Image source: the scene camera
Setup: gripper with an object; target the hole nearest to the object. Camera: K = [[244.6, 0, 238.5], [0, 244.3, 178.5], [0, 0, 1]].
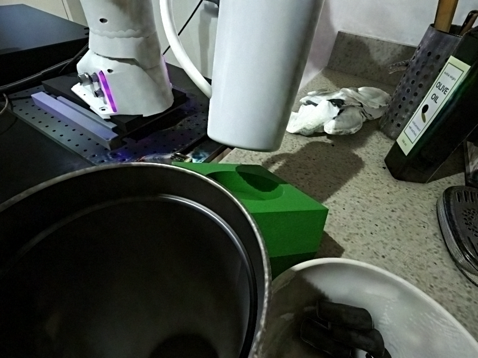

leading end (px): (243, 142)
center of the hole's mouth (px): (243, 183)
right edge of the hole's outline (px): (284, 189)
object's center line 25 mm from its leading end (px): (248, 117)
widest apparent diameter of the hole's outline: 82 px
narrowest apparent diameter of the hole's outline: 27 px
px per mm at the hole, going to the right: 1.0
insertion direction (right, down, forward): [-0.14, 0.94, 0.30]
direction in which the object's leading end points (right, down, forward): [-0.19, 0.93, 0.30]
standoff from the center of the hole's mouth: 0.037 m
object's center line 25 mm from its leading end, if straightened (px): (246, 116)
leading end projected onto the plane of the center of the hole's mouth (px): (238, 179)
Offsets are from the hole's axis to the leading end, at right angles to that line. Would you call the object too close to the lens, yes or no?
No
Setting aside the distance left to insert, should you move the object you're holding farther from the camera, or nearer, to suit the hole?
Nearer
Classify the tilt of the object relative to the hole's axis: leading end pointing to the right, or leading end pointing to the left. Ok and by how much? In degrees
3° left
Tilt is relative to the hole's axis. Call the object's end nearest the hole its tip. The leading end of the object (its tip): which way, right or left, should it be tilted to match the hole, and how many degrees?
Right, 3°
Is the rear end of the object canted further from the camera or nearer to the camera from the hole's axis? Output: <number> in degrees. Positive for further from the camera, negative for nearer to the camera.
0
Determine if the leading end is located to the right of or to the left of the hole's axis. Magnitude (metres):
0.006 m left
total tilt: 3°
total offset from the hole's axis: 0.013 m
